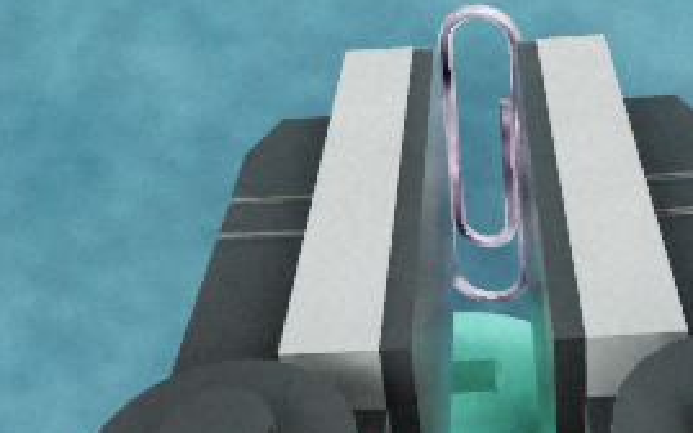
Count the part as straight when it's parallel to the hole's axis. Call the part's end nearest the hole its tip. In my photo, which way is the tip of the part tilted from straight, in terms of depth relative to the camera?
Away from the camera

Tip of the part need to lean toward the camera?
Yes

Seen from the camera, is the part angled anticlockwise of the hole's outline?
No

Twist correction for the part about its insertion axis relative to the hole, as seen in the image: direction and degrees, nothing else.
counterclockwise 13°

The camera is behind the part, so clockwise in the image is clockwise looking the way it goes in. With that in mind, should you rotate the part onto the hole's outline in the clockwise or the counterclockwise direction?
Rotate it in the counterclockwise direction.

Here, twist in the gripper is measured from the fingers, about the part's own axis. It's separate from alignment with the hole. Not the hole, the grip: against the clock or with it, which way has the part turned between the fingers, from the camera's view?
with

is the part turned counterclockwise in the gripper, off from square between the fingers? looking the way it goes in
no

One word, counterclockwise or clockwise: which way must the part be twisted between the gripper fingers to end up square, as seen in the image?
counterclockwise

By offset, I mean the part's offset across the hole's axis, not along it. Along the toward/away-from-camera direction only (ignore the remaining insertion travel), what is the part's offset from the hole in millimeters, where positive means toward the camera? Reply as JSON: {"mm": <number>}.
{"mm": -2}

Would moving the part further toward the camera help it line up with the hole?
Yes

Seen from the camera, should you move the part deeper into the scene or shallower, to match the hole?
Shallower

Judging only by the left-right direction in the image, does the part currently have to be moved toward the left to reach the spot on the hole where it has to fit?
Yes
